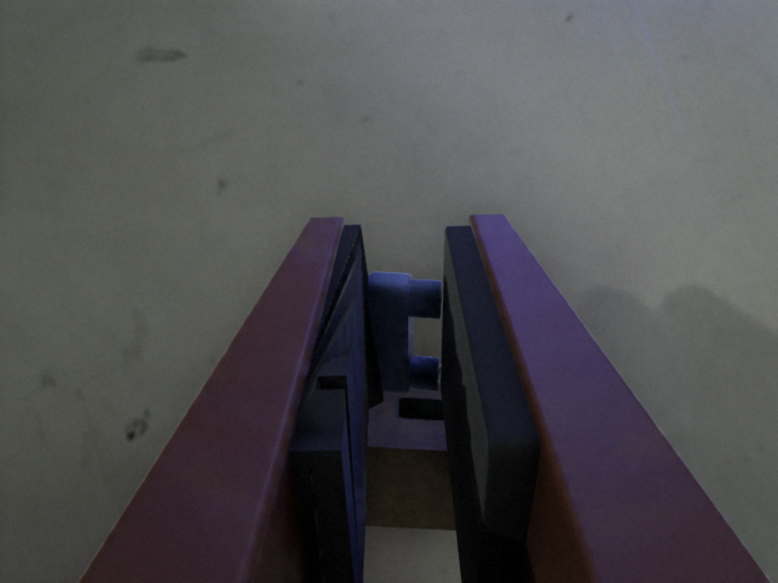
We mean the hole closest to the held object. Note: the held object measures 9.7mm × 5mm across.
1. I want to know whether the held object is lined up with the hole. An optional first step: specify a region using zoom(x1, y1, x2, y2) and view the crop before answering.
zoom(170, 213, 540, 583)
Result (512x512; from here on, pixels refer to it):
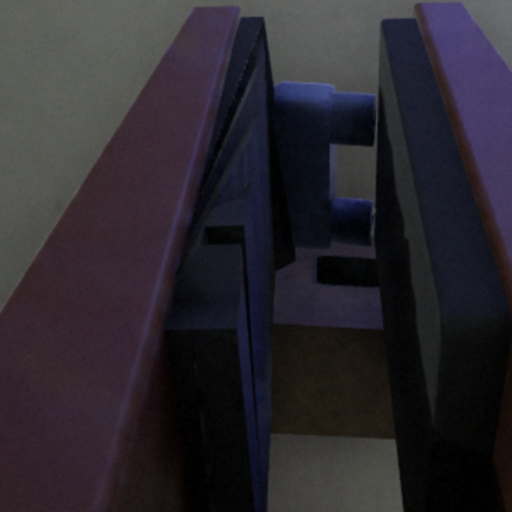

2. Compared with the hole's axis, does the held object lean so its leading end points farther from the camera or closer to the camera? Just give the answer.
Farther

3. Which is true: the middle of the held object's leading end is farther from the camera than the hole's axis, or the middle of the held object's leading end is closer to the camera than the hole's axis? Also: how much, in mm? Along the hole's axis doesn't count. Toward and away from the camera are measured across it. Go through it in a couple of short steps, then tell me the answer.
Leading end at (325,240), hole at (360,271)
Gap along the axis ≈ 9.0 mm
Pushed straight in, it lands at (317,311)
Its miss has a component of 44.8 px closer to the camera
Scale that way ≈ 5.22 px/mm
Offset = 44.8 / 5.22 = 8.6 mm
Answer: 8.6 mm closer

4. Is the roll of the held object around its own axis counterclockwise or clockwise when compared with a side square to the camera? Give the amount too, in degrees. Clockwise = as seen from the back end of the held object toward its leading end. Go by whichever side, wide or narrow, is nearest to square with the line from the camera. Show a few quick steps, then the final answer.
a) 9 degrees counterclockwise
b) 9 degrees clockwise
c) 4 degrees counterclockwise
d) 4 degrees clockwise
Across its leading end, its midline runs from (279,236) to (371,244)
Square to the camera, that would run from (278,241) to (371,239)
So it's rolled about 9° clockwise
Answer: b

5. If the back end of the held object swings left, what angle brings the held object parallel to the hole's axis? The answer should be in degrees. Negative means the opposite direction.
-5

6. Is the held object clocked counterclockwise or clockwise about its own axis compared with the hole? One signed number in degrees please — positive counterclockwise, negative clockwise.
-10

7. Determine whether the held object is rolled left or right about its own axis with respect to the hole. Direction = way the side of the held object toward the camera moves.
Left

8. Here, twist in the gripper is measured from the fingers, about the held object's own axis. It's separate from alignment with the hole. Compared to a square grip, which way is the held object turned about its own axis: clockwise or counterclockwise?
Clockwise
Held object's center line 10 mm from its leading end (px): (323,164)
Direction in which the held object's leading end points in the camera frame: [0.03, 0.84, 0.54]
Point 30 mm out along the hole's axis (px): (391,30)
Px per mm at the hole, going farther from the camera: 4.8
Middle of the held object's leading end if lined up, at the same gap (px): (368,206)
